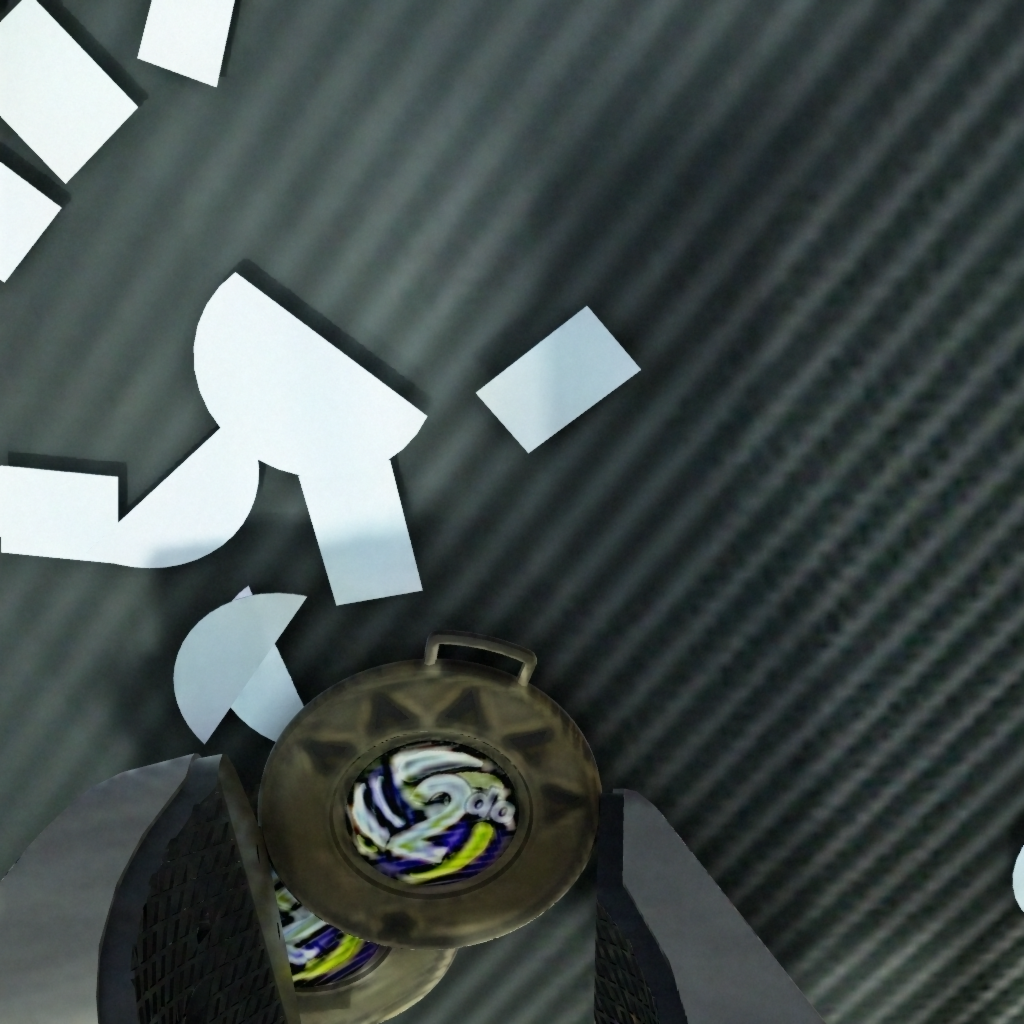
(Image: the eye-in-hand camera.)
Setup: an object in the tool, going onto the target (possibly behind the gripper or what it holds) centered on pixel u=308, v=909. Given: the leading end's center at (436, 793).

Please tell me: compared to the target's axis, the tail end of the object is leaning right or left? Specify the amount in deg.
1° right
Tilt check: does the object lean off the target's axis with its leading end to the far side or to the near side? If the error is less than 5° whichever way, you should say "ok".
ok
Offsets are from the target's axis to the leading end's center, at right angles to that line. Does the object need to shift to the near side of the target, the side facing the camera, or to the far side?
far
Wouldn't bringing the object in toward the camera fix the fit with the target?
No
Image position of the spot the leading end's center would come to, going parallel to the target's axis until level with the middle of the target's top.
(436, 787)
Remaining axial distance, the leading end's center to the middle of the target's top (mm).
1 mm
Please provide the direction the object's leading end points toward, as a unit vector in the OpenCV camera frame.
[-0.06, -0.37, 0.93]
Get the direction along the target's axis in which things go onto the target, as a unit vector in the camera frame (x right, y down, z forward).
[-0.05, -0.39, 0.92]
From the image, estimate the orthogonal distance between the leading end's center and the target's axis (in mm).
23
